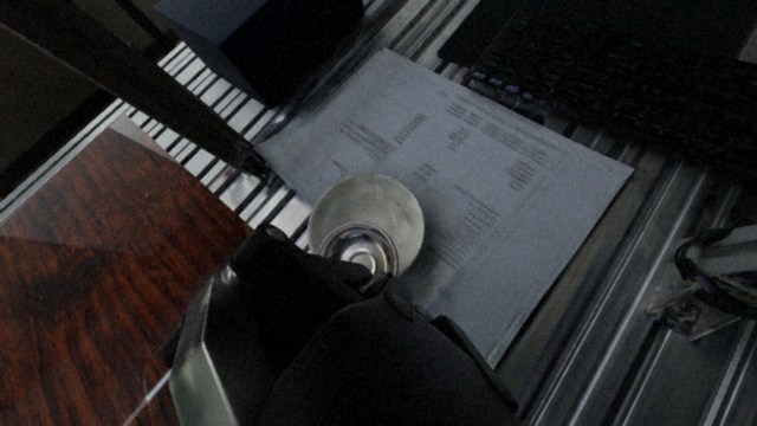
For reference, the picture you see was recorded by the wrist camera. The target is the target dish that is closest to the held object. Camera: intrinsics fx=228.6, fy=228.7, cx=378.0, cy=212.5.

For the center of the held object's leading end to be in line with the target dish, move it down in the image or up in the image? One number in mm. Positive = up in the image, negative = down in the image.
34.2

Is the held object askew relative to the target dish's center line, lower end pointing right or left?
right

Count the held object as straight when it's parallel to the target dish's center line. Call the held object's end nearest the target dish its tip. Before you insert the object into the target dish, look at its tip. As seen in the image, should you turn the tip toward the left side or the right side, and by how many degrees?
The left side, 6.6 degrees

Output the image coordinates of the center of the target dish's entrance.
[363, 225]

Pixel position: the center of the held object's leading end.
[361, 266]

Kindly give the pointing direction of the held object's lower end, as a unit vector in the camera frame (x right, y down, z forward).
[0.29, 0.32, 0.90]

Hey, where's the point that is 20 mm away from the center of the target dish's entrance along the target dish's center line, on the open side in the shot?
[357, 218]
